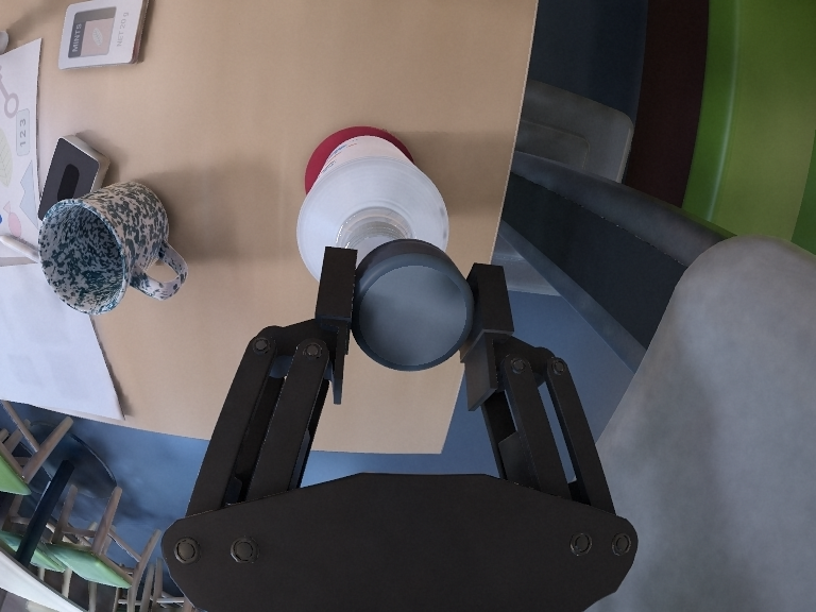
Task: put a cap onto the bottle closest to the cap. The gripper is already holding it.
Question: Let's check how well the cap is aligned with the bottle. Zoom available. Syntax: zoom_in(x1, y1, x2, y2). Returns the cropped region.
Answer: zoom_in(280, 150, 480, 350)
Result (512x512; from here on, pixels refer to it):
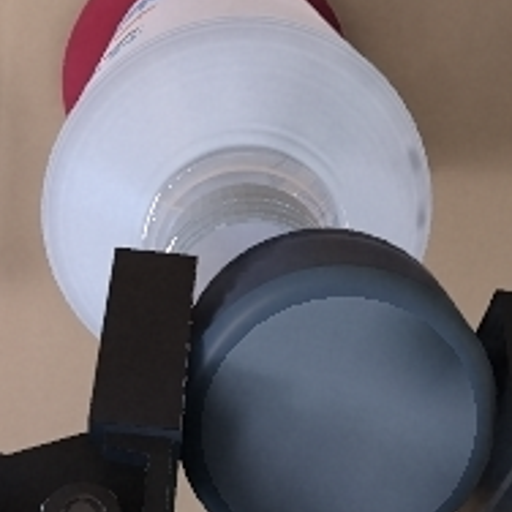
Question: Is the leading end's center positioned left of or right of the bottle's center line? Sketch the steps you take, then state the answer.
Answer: Leading end at [322, 367], bottle at [251, 301]
Gap along the axis ≈ 28.9 mm
Pushed straight on, it lands at [296, 271]
Its miss has a component of 50.5 px right
Scale that way ≈ 7.51 px/mm
Offset = 50.5 / 7.51 = 6.7 mm
=> Right
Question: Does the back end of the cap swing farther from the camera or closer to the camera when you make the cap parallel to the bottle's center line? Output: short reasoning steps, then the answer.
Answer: Leading end at [322, 367]
10 mm back along its center line: [332, 401]
If it were straight, that would be at [334, 412]
The difference has a component of 11.4 px closer to the camera
At about 8.9 px/mm, that's 11.4 / 8.9 = 1.3 mm
Its back end leans asin(1.3 / 10) = 7° that way, so its leading end points farther from the camera
=> Farther
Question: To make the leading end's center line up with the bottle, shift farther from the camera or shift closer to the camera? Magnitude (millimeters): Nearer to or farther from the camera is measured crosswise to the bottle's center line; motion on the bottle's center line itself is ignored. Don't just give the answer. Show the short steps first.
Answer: Leading end at [322, 367], bottle at [251, 301]
Gap along the axis ≈ 28.9 mm
Pushed straight on, it lands at [296, 271]
Its miss has a component of 20.5 px closer to the camera
Scale that way ≈ 6.94 px/mm
Offset = 20.5 / 6.94 = 3.0 mm
=> 3.0 mm farther
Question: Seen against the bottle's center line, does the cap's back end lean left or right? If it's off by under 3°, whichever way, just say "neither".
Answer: neither
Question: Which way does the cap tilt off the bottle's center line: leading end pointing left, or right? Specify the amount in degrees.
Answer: 0°
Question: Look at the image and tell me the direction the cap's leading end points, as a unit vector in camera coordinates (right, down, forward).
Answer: [-0.10, -0.36, 0.93]
